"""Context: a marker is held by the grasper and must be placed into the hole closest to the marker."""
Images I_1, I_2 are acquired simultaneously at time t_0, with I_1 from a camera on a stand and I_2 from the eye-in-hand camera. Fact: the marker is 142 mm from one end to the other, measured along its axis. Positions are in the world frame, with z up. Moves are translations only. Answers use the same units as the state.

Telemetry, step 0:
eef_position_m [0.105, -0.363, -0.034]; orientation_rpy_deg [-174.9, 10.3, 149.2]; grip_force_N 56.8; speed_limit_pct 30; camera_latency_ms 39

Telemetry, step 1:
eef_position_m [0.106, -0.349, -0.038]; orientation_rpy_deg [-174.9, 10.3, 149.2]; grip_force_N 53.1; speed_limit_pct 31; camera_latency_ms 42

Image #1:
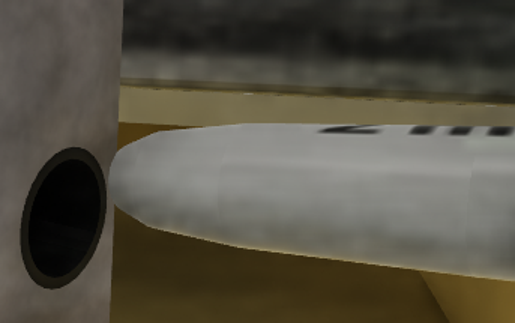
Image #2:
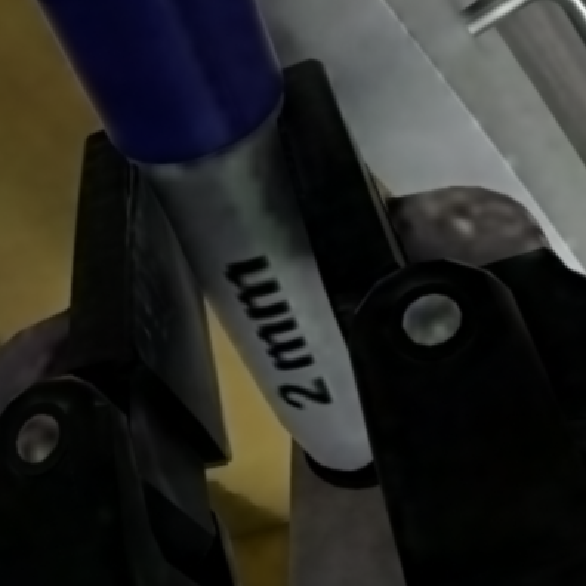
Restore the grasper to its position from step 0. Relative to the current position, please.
[-0.001, -0.014, 0.004]
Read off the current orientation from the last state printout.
[-174.9, 10.3, 149.2]
